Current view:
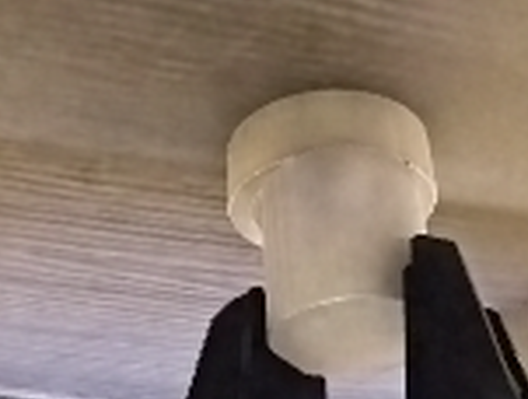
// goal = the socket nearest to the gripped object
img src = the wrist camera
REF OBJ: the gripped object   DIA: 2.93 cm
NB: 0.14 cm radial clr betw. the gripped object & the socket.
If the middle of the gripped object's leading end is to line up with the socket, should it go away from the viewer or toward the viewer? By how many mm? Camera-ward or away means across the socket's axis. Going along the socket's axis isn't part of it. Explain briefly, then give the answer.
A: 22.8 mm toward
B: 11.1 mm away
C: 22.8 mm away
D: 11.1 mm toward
Leading end at (339, 195), socket at (333, 211)
Gap along the axis ≈ 3.2 mm
Pushed straight in, it lands at (338, 180)
Its miss has a component of 29.8 px toward the viewer
Scale that way ≈ 2.68 px/mm
Offset = 29.8 / 2.68 = 11.1 mm
So: B
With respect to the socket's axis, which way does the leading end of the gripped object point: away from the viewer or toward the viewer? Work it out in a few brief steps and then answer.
If it were straight, the gripped object would be seen about 59° from end-on
It's seen about 53° from end-on
Its tail end leans 59 - 53 = 6° toward the viewer, so its leading end points away from the viewer
So: Away
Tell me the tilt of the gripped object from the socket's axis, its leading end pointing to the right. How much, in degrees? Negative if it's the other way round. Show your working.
Leading end at (339, 195)
30 mm back along its center line: (355, 337)
If it were straight, that would be at (353, 344)
The difference has a component of 2.3 px to the right
At about 5.95 px/mm, that's 2.3 / 5.95 = 0.4 mm
Its tail end leans asin(0.4 / 30) = 1° that way, so its leading end points to the left
So: -1
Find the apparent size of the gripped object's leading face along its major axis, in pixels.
156 px
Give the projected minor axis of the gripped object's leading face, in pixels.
95 px
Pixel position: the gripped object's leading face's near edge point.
(335, 144)
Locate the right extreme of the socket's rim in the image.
(414, 203)
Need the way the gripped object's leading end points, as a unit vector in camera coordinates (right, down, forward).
[-0.11, -0.73, 0.67]
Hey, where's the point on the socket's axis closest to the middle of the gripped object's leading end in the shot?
(334, 225)
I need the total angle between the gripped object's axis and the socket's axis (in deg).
6 degrees
